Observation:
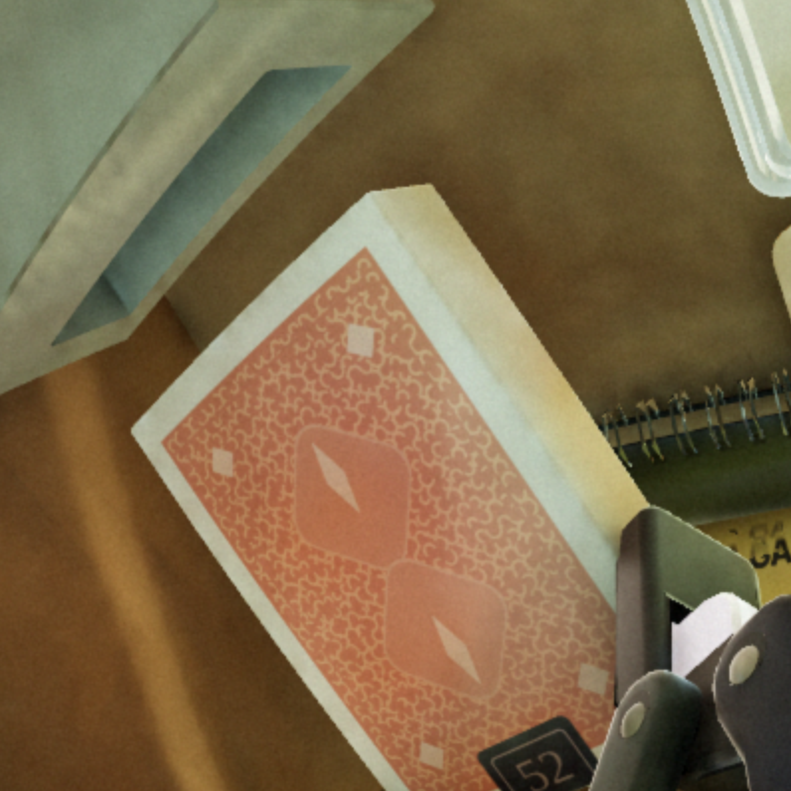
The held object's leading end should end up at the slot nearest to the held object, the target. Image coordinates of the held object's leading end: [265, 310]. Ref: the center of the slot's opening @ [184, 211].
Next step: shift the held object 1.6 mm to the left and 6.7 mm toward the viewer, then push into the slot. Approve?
Not yet. Turn the held object 3 degrees anticlockwise, as seen from its tail end. Then make that move, and guide it straight in.
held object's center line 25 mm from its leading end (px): [349, 434]

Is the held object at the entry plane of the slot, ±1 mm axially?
no
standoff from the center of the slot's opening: 20.1 mm
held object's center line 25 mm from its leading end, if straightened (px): [353, 432]
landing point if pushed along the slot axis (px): [199, 216]
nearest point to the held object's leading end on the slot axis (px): [252, 309]
